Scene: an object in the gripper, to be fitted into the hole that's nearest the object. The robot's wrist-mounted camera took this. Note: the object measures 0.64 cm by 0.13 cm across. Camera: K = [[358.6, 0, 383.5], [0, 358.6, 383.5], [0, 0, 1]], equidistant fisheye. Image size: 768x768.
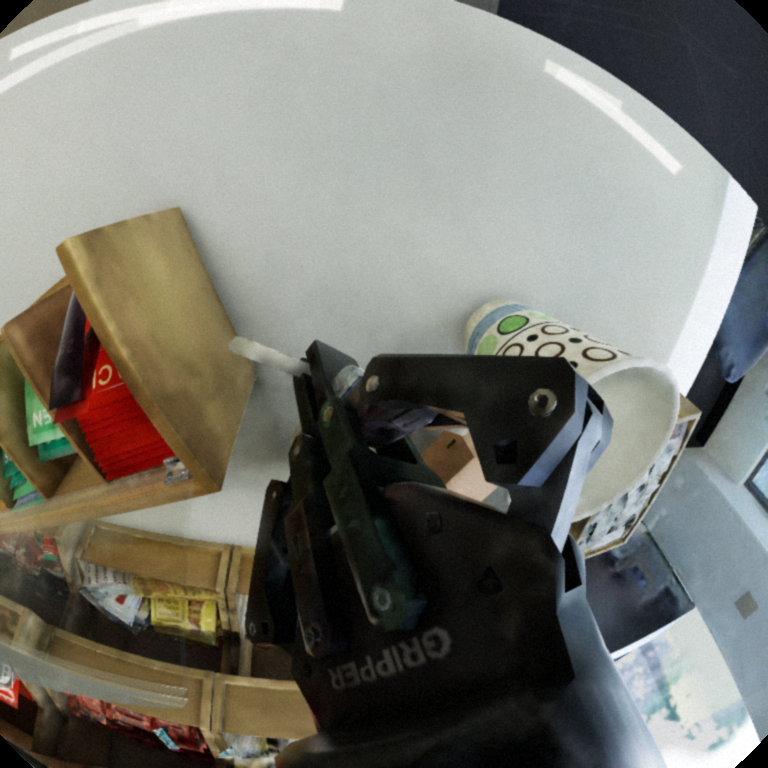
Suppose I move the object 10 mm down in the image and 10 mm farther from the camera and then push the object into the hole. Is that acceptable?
No. Swing the object's rear end 5.3° farther from the camera, pivoting on its leading end. Roll it 7.8° clockwise, as seen from its rear end. Then make that move, and slide it straight in.
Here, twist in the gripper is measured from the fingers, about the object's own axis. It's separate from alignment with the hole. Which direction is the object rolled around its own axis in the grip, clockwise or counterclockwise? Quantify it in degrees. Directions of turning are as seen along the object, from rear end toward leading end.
Hard to tell from this view: probably between 15.0° clockwise and 15.0° counterclockwise. A closer look or another angle would help.
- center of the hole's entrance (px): (451, 443)
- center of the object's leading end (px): (467, 432)
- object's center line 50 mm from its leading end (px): (409, 410)
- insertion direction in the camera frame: [0.76, 0.32, 0.56]
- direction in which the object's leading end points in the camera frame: [0.71, 0.30, 0.64]
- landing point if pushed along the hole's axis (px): (468, 432)
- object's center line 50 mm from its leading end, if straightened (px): (404, 408)
